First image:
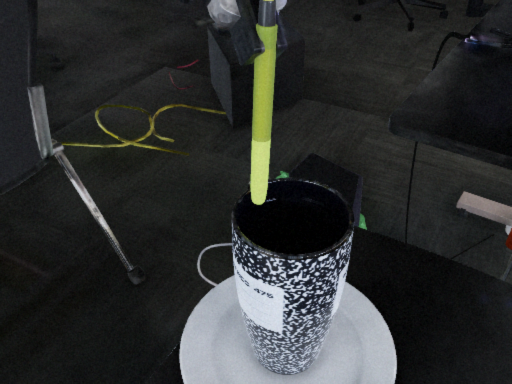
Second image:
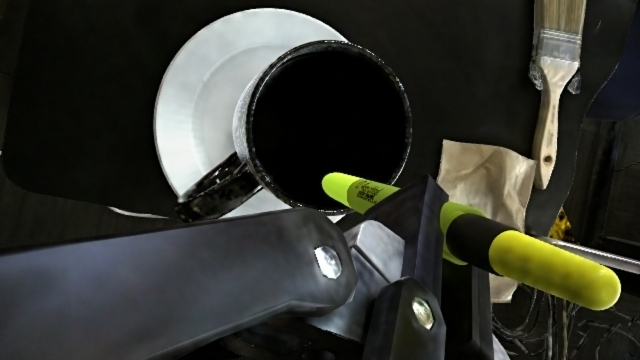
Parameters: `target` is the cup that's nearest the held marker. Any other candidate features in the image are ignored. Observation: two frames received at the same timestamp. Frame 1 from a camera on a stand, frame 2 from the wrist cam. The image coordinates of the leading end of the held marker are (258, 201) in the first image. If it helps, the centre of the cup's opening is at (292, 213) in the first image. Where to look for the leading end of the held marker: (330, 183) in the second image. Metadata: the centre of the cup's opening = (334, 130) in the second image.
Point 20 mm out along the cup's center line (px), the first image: (293, 190)
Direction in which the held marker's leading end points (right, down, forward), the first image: [-0.04, 0.83, 0.55]
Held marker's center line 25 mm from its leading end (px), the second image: (344, 188)
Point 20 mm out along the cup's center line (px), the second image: (348, 130)
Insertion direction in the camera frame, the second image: [-0.29, -0.11, 0.95]
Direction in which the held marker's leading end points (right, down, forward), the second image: [-0.21, -0.09, 0.97]
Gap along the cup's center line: 3.0 mm
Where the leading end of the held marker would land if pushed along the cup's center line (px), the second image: (328, 182)
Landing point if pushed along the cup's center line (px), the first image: (258, 204)

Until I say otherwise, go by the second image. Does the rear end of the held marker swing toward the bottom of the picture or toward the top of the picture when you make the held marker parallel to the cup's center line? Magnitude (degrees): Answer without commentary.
0°

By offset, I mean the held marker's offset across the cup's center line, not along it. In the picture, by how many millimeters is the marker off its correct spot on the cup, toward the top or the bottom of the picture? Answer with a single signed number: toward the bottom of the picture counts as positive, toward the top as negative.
+25.8 mm

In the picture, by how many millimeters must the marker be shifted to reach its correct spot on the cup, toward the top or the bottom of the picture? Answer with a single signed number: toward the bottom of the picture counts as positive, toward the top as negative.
-25.8 mm

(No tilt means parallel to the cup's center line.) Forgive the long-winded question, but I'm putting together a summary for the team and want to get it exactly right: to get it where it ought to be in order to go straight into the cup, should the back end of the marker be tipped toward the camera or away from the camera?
Away
